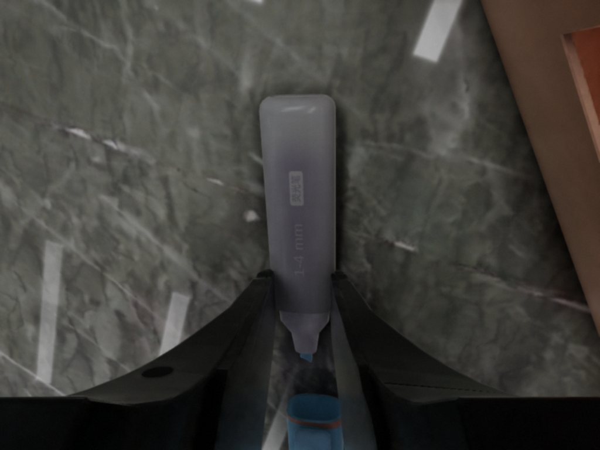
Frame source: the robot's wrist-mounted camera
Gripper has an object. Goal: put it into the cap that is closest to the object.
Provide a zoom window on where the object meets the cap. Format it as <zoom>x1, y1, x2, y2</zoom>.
<zoom>180, 260, 370, 450</zoom>
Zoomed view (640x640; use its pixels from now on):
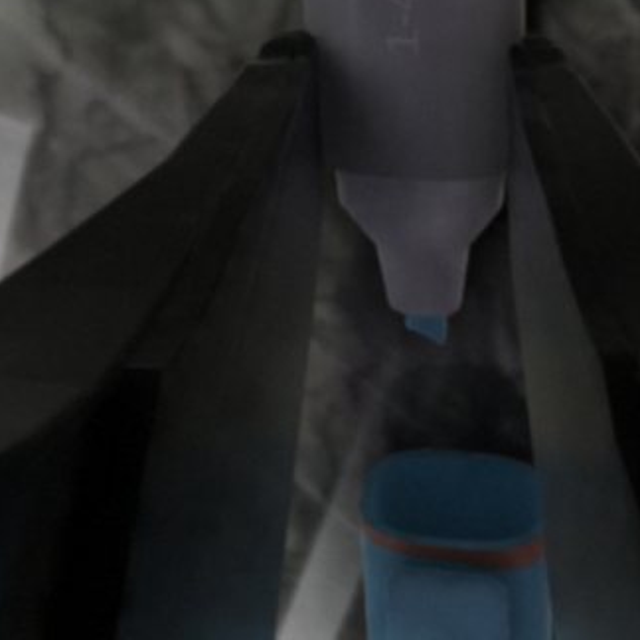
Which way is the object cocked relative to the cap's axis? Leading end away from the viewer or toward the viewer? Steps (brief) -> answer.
If it were straight, the object would be seen about 52° from end-on
It's seen about 48° from end-on
Its rear end leans 52 - 48 = 4° toward the viewer, so its leading end points away from the viewer
Answer: away
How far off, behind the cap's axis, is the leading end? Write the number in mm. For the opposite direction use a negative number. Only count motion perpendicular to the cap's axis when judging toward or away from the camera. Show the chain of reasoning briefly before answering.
Leading end at x=434, y=339, cap at x=455, y=497
Gap along the axis ≈ 20.8 mm
Pushed straight in, it lands at x=439, y=478
Its miss has a component of 19.2 px away from the viewer
Scale that way ≈ 6.18 px/mm
Offset = 19.2 / 6.18 = 3.1 mm
Answer: 3.1
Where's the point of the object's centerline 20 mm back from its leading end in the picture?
x=429, y=199
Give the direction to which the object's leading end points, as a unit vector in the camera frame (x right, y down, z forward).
[0.03, 0.92, 0.39]
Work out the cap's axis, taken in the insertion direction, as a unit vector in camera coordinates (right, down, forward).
[0.04, 0.94, 0.34]
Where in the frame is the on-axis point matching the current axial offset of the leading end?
x=451, y=356
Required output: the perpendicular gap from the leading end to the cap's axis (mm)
3.7
